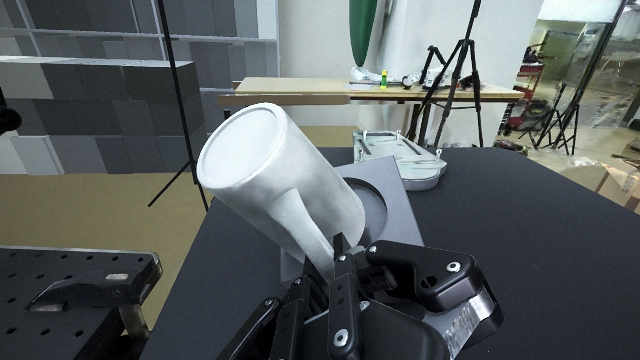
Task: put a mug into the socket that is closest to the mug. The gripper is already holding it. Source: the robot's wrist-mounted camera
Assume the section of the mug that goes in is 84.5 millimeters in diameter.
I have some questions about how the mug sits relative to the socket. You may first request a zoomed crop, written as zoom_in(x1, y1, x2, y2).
zoom_in(190, 50, 470, 330)
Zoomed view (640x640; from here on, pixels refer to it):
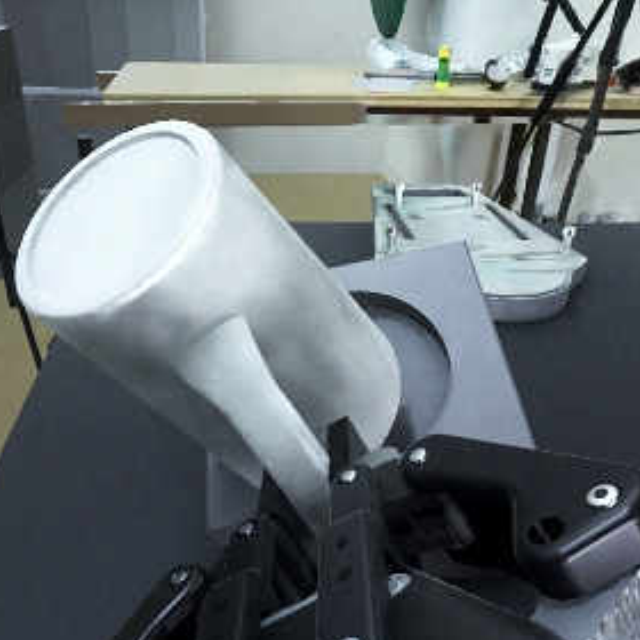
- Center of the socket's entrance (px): (349, 371)
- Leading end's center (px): (306, 396)
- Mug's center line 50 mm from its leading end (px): (247, 340)
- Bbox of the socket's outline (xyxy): [254, 291, 451, 467]
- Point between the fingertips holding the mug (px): (323, 461)
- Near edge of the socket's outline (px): (386, 460)
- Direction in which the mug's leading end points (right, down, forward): [0.44, 0.52, 0.73]
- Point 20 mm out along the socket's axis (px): (343, 348)
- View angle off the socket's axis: 30 degrees
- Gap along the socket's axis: 10 mm
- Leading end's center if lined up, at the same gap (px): (346, 359)
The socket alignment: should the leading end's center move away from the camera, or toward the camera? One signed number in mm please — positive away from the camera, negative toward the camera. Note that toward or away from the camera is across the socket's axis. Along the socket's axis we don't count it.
10
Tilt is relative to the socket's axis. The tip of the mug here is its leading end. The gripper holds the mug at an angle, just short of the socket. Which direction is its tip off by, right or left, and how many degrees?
Right, 13 degrees
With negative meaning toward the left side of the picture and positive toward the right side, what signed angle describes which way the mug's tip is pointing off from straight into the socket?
+13°
